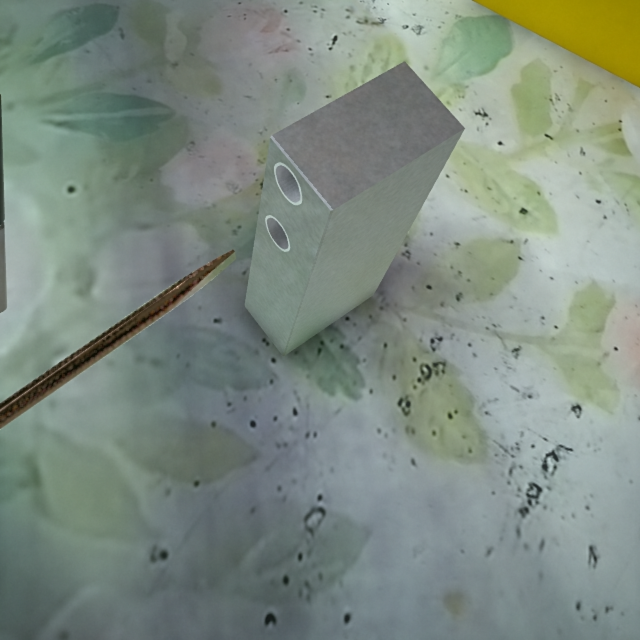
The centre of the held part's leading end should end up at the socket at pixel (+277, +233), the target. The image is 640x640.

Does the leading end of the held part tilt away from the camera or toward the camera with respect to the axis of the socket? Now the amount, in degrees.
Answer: toward, 6°
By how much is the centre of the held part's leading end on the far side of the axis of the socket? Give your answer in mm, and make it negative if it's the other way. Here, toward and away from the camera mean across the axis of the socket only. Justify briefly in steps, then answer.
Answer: Leading end at [234, 254], socket at [277, 233]
Gap along the axis ≈ 16.4 mm
Pushed straight in, it lands at [285, 223]
Its miss has a component of 11.9 px toward the camera
Scale that way ≈ 1.3 px/mm
Offset = 11.9 / 1.3 = 9.2 mm
Final answer: -9.2
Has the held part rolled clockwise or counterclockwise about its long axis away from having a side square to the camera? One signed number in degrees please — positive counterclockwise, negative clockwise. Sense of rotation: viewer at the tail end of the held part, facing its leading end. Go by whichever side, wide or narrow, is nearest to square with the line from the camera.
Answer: 20
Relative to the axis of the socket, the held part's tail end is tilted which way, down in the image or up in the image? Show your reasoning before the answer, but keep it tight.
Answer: Leading end at [234, 254]
50 mm back along its center line: [68, 369]
If it were straight, that would be at [61, 359]
The difference has a component of 11.5 px down in the image
At about 4.2 px/mm, that's 11.5 / 4.2 = 2.7 mm
Its tail end leans asin(2.7 / 50) = 3° that way, so its leading end points up in the image
Final answer: down
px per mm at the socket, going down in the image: 3.6
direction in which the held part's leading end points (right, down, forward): [0.78, -0.58, 0.22]
